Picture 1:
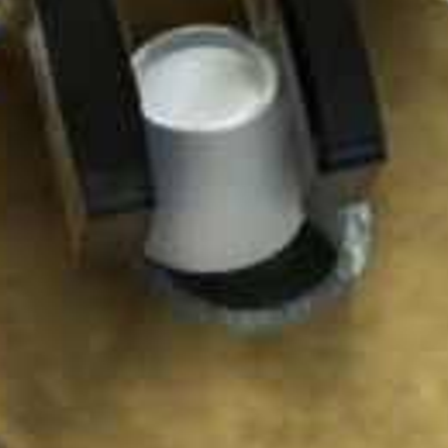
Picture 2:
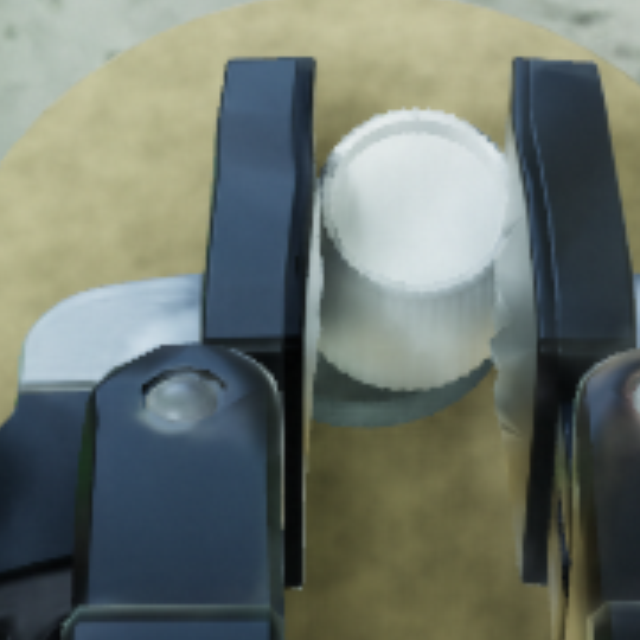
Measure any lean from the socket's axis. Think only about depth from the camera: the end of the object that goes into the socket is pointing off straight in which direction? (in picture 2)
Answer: Away from the camera

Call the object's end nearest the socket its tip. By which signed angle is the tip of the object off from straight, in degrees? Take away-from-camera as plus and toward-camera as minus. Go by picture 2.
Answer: +14°

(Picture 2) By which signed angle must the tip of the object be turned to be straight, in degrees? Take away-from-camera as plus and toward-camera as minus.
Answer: -14°

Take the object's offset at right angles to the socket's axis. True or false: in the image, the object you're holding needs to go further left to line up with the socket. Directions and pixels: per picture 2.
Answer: True

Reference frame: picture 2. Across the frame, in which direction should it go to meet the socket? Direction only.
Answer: left

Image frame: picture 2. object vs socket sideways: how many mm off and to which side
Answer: 3 mm, right
